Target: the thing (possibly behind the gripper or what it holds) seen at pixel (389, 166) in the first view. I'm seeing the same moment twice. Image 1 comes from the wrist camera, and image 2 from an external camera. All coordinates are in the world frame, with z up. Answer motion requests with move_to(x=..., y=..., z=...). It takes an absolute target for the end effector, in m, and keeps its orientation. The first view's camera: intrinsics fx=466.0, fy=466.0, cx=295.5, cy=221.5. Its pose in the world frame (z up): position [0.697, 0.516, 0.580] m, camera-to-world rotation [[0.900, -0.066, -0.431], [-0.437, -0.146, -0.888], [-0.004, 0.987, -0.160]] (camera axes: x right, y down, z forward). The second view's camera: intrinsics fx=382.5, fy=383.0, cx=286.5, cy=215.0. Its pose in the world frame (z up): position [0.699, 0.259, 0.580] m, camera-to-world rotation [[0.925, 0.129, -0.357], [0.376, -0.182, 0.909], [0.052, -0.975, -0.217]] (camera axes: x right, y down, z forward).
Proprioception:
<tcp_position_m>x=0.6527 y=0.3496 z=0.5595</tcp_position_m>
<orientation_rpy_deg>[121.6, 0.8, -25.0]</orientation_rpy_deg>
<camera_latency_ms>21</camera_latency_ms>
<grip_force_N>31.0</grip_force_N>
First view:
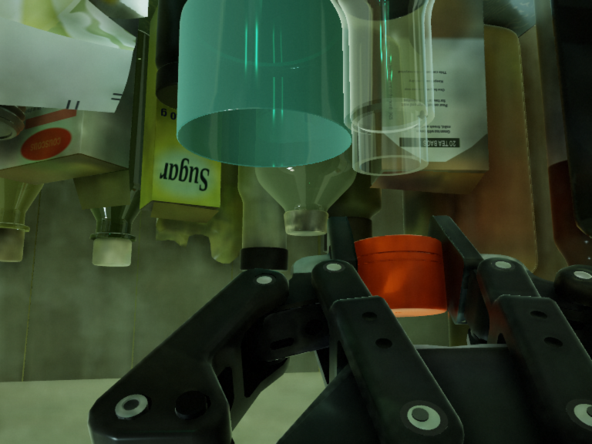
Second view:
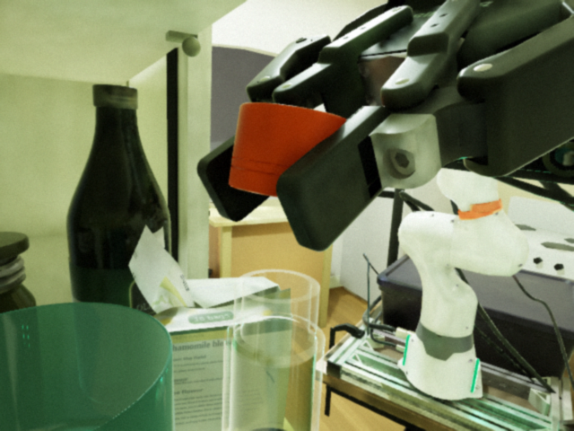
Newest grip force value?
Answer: 31.0 N

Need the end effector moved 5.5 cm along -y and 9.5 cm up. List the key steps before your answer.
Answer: Now at x=0.6527 y=0.3496 z=0.5595
Move by x=0.0000 y=-0.0550 z=0.0950
x: 0.6527 + 0.0000 = 0.6527
y: 0.3496 - 0.0550 = 0.2946
z: 0.5595 + 0.0950 = 0.6545
Final answer: move_to(x=0.6527, y=0.2946, z=0.6545)
